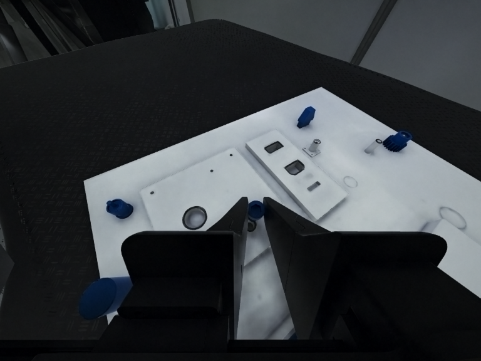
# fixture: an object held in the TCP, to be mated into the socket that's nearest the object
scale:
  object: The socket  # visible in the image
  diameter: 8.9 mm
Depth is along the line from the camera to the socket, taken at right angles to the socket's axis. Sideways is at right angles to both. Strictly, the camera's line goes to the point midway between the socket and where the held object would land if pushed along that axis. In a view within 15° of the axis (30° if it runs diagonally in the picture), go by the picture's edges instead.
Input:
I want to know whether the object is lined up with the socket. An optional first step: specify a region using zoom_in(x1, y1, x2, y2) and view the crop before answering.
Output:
zoom_in(210, 170, 310, 270)
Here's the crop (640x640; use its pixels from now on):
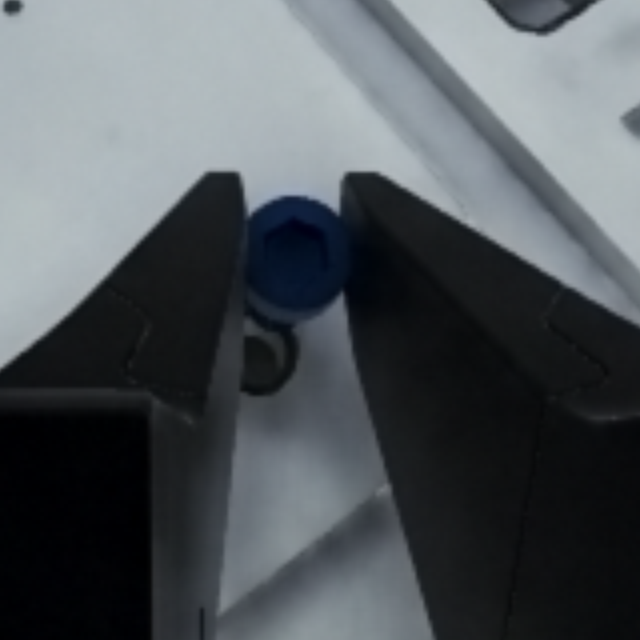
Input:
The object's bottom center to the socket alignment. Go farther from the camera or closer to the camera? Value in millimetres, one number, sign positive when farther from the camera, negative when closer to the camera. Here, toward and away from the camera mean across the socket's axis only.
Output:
-5
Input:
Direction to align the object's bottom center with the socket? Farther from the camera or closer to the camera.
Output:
closer
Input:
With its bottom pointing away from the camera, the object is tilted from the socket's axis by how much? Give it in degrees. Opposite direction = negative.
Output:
6
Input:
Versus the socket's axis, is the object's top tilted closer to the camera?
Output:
yes
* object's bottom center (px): (275, 301)
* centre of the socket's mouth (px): (254, 348)
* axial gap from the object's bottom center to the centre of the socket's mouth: 6 mm
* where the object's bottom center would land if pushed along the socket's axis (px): (270, 315)
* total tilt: 6°
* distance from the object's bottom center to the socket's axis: 5 mm
